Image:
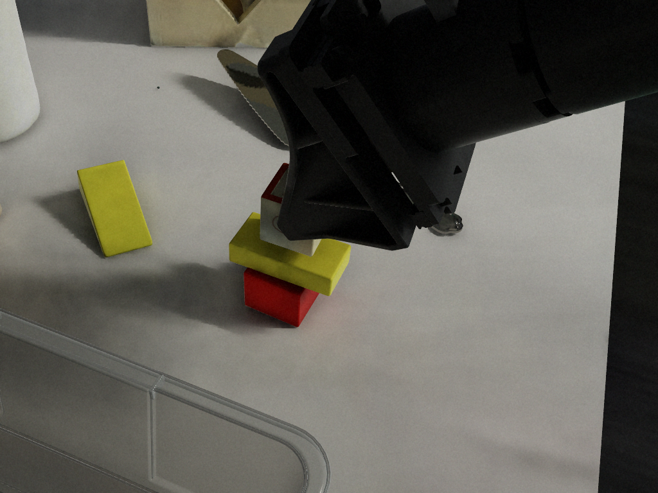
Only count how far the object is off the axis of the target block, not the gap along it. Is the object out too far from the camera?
Yes

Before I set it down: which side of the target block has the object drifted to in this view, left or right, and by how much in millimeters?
Right, 2.4 millimeters

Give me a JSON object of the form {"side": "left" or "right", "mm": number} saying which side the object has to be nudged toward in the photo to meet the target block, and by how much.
{"side": "left", "mm": 2.4}

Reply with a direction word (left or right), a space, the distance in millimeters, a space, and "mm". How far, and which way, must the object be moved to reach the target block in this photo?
left 2.4 mm
